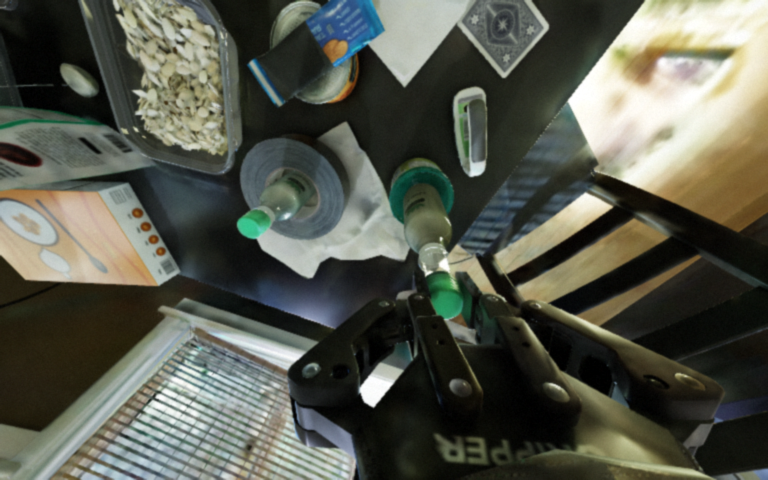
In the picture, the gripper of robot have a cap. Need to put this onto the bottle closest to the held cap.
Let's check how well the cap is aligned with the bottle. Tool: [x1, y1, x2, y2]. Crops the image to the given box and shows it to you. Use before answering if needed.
[410, 250, 510, 350]
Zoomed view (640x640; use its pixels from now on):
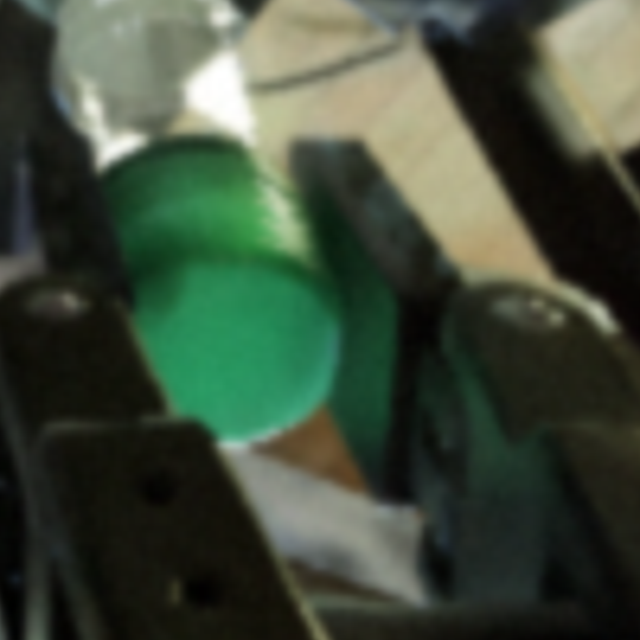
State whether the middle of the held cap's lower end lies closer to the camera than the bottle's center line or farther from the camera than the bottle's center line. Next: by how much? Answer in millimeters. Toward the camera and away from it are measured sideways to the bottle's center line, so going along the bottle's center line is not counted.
0.0 mm
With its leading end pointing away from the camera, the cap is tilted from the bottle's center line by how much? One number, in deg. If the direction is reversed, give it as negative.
5
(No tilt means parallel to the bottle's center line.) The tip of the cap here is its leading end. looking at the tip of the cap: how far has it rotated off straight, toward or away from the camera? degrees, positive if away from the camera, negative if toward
+5°
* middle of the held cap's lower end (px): (187, 227)
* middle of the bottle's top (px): (174, 168)
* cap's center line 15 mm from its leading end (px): (210, 317)
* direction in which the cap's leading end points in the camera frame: [0.06, -0.43, 0.90]
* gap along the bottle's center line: 10.1 mm
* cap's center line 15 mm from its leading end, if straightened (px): (208, 327)
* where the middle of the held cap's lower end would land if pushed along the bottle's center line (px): (174, 168)
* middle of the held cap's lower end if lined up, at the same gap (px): (186, 227)
